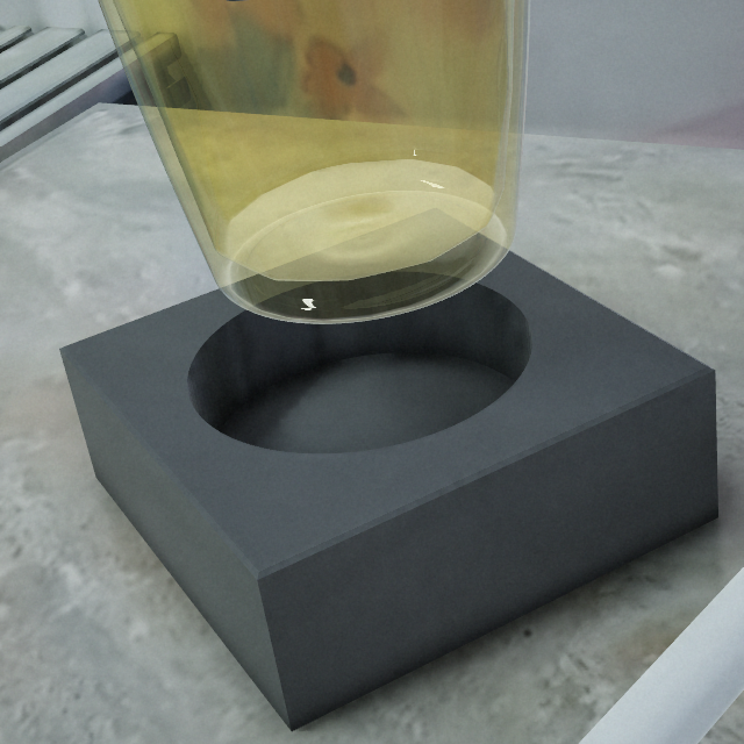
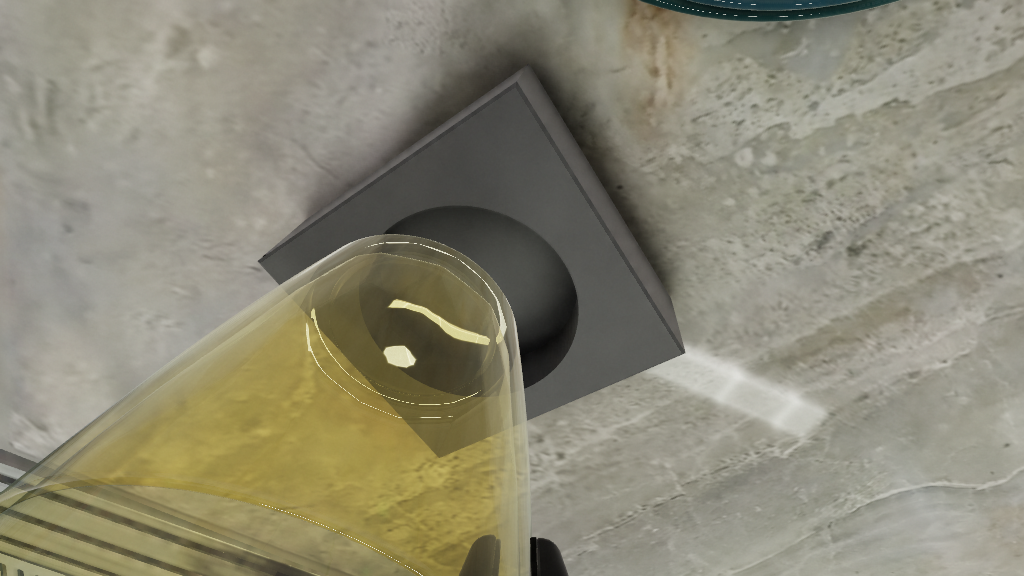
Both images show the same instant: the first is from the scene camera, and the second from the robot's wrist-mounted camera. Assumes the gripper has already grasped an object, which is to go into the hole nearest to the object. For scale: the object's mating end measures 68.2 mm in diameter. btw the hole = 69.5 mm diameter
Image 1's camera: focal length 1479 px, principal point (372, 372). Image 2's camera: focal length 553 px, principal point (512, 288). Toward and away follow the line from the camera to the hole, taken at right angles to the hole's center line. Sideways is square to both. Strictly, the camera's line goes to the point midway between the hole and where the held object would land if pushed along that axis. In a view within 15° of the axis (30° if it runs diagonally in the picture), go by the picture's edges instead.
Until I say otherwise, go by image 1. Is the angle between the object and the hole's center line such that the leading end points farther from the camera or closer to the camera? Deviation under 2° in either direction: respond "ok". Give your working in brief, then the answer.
If it were straight, the object would be seen about 64° from end-on
It's seen about 64° from end-on
Its tail end leans 64 - 64 = 0°
Answer: ok
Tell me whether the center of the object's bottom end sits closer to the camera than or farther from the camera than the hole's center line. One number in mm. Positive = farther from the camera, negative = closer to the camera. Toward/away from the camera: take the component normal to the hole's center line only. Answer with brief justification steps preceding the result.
Image 1: leading end at (364, 251), hole at (358, 353)
Image 2: leading end at (411, 329), hole at (466, 310)
Let g be the gap along the axis, d the offset away from image 1's camera, and s the offset to the right in image 1
s ≈ 4.5 mm
In image 1 it looks 20.2 mm out along the axis: 0.87 g + 0.5 d = 20.2
In image 2 it looks -13.1 mm across the axis (right is positive): -0.88 d - 0.47 s = -13.1
Solving: g = 16.0 mm, d = 12.5 mm
Answer: 12.5
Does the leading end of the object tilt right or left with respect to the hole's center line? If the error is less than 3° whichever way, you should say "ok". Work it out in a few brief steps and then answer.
Leading end at (364, 251)
30 mm back along its center line: (340, 112)
If it were straight, that would be at (343, 111)
The difference has a component of 2.2 px left
At about 5.22 px/mm, that's 2.2 / 5.22 = 0.4 mm
Its tail end leans asin(0.4 / 30) = 1° that way, so its leading end points right
Answer: ok
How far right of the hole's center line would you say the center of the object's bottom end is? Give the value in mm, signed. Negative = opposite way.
4.5
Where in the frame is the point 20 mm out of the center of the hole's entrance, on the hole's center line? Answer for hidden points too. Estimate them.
(343, 265)
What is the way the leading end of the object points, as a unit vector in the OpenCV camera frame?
[0.15, 0.84, 0.51]
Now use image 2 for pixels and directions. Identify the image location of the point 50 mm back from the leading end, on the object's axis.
(348, 462)
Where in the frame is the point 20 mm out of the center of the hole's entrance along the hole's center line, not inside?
(453, 347)
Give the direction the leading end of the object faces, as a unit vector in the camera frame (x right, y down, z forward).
[0.11, -0.49, 0.86]
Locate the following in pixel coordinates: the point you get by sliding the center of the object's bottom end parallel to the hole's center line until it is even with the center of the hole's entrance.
(425, 301)
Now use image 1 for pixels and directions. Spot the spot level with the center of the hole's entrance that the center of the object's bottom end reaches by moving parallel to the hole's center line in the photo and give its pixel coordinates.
(375, 320)
